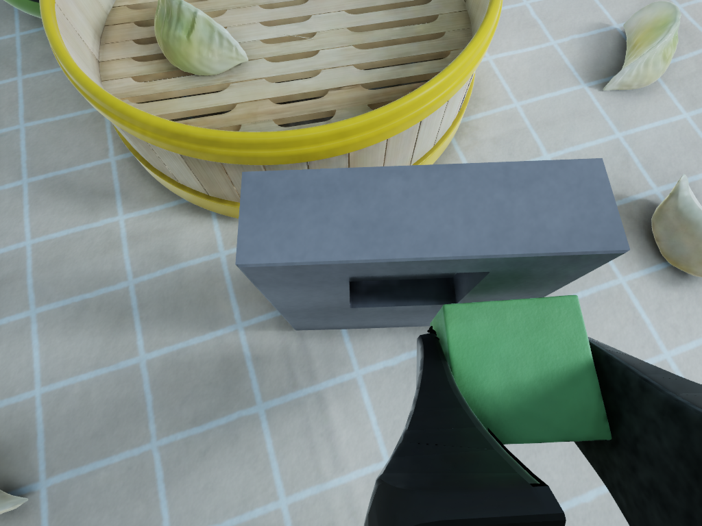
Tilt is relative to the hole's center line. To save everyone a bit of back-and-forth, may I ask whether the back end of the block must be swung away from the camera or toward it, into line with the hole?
Toward
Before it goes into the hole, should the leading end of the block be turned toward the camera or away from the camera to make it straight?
away
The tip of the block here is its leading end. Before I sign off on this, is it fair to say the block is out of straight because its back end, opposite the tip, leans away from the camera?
Yes
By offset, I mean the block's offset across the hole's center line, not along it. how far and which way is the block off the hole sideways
24 mm right
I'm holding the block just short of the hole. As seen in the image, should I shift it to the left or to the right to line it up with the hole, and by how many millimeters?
To the left, 24 mm
